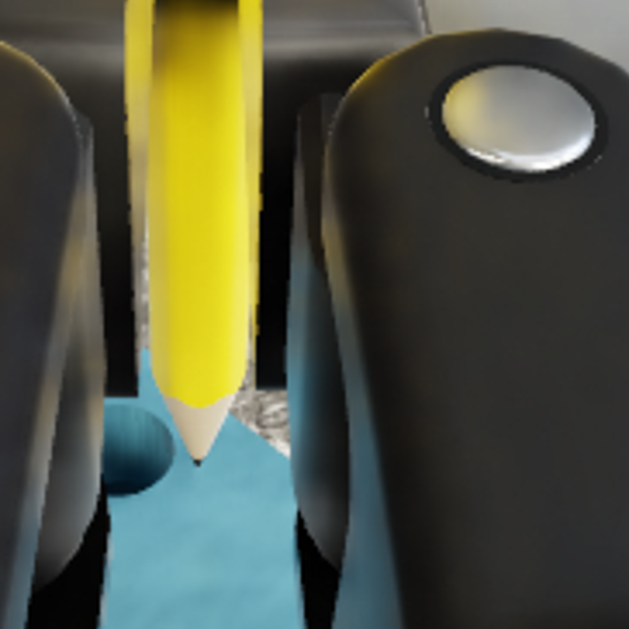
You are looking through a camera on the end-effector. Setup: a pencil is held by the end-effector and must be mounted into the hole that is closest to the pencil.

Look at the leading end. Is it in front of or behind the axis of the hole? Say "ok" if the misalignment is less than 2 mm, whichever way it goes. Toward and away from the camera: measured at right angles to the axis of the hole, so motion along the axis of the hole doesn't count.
in front
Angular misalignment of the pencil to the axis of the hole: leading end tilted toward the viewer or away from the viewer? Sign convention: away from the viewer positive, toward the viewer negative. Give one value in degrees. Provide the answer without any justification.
1
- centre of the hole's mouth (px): [115, 449]
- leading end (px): [197, 466]
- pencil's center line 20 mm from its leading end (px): [198, 323]
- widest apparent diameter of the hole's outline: 119 px
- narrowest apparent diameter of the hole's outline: 92 px
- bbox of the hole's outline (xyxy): [55, 404, 175, 497]
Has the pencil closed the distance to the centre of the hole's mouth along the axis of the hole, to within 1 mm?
yes
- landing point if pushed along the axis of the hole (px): [197, 469]
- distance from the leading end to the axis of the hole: 8.0 mm
